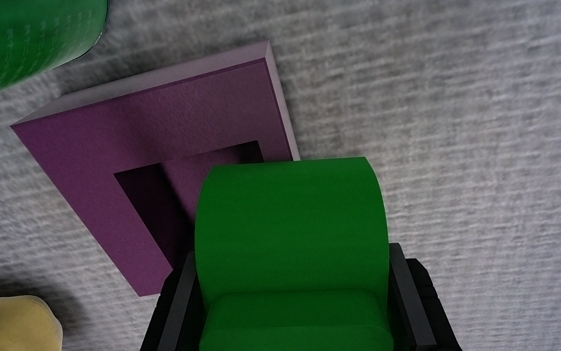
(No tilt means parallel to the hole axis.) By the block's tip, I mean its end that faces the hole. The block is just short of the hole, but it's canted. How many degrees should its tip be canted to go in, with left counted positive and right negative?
+3.0°

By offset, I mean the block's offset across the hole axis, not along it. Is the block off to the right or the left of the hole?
It's off to the right.

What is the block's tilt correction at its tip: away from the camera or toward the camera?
The tip needs 9.6° toward the camera.

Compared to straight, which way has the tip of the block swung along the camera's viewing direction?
Away from the camera

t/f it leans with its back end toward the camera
true

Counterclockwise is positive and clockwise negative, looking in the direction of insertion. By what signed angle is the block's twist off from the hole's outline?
-9.9°

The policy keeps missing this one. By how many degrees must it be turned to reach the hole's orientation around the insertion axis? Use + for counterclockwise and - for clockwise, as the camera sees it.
9.9°

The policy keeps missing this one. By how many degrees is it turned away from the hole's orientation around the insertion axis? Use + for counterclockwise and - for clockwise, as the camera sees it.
-9.9°
